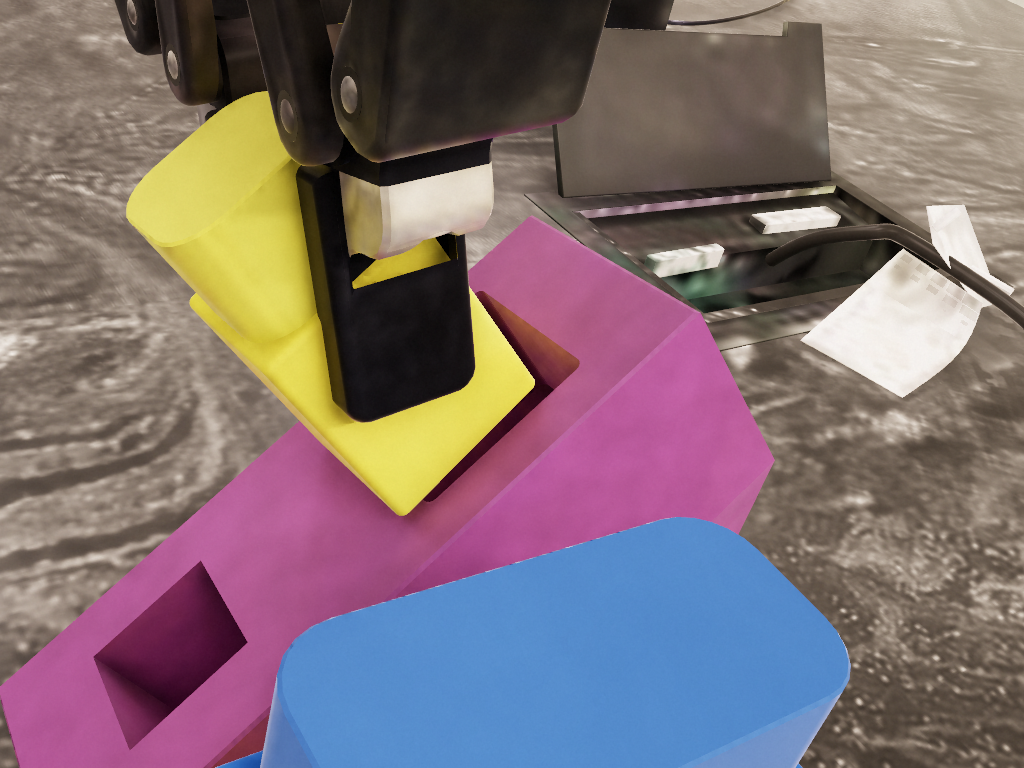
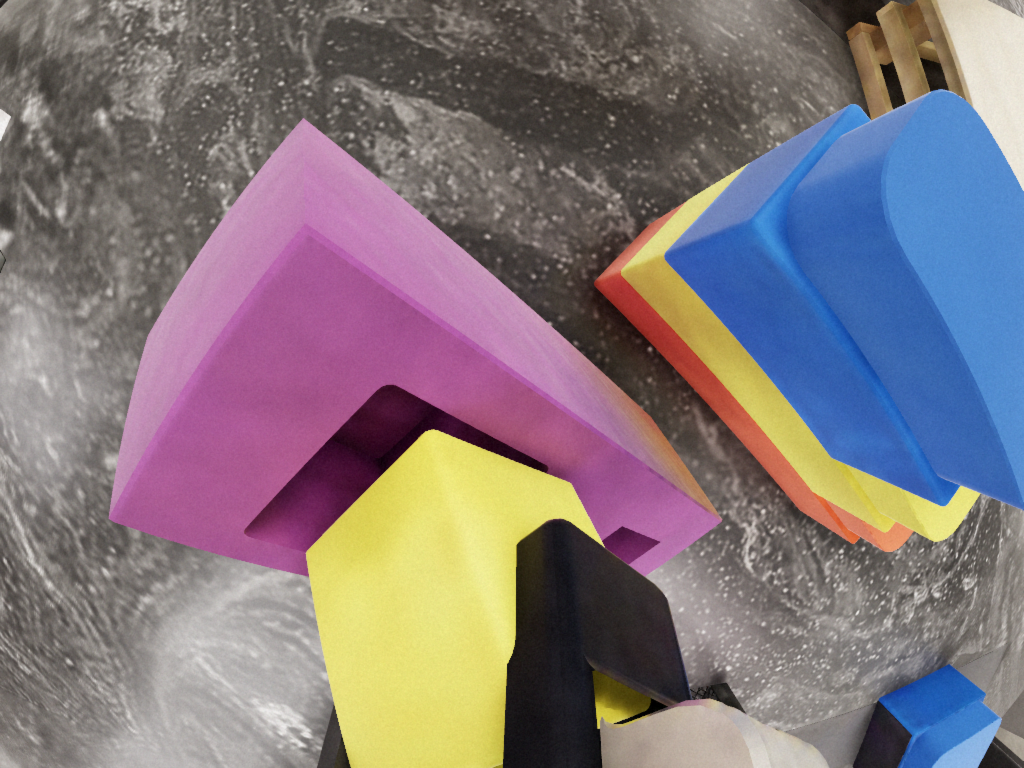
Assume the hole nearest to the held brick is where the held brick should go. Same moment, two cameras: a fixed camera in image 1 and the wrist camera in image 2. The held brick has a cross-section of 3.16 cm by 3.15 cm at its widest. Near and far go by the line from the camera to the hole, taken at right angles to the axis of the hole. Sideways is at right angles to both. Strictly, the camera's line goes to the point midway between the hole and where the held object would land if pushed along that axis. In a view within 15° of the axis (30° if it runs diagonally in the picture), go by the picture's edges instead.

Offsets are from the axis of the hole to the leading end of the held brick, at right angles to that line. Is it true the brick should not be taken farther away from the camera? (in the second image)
Yes

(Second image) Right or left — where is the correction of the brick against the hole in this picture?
Left

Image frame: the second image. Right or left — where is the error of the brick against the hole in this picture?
Right

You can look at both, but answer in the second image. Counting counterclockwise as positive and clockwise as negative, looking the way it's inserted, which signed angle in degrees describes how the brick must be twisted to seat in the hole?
-3.8°

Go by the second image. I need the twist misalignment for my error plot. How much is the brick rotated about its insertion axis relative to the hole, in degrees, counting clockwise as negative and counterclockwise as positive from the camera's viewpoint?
3.8°

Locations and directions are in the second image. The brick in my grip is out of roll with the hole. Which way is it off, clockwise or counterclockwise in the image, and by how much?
Counterclockwise, by 3.8°.
